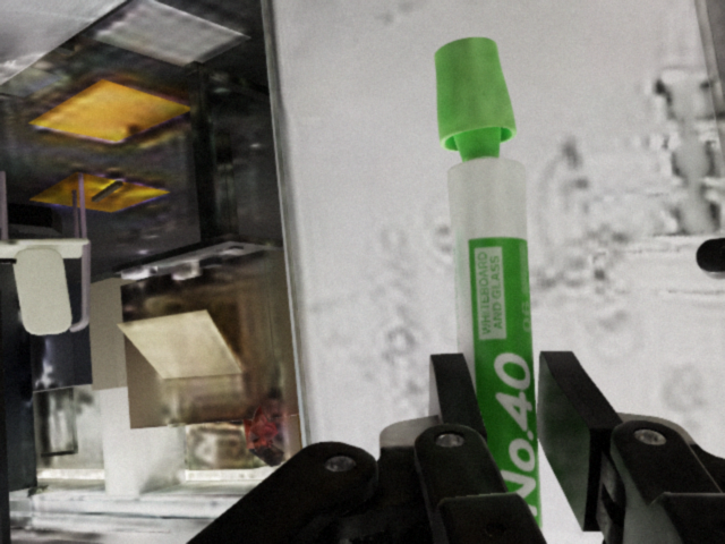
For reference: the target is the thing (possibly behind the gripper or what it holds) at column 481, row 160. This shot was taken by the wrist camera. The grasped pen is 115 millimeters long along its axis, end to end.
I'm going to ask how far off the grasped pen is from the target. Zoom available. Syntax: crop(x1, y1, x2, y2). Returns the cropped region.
crop(360, 130, 530, 300)
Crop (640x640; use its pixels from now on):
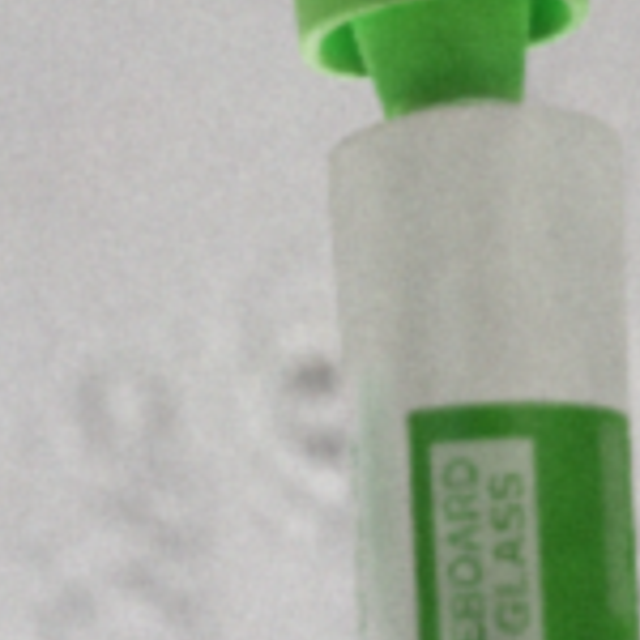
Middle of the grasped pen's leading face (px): (472, 144)
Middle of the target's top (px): (455, 115)
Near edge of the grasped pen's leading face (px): (467, 101)
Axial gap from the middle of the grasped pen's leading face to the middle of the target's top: 3 mm
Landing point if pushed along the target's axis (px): (466, 102)
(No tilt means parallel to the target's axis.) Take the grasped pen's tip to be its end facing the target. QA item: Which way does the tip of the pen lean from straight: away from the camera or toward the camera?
The tip leans 2° away from the camera.
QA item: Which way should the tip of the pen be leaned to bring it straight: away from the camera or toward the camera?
The tip should be leaned 2° toward the camera.
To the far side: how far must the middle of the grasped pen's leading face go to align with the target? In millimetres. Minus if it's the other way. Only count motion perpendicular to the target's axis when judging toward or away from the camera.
3
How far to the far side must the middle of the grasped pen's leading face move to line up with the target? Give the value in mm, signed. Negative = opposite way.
3
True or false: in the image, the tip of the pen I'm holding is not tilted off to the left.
True
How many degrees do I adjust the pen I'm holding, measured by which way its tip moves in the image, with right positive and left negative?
-5°
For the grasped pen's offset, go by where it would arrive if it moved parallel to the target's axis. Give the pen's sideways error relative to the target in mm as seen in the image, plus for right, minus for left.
+1 mm
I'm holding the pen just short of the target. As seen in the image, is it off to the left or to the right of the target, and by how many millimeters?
To the right, 1 mm
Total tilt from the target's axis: 5°
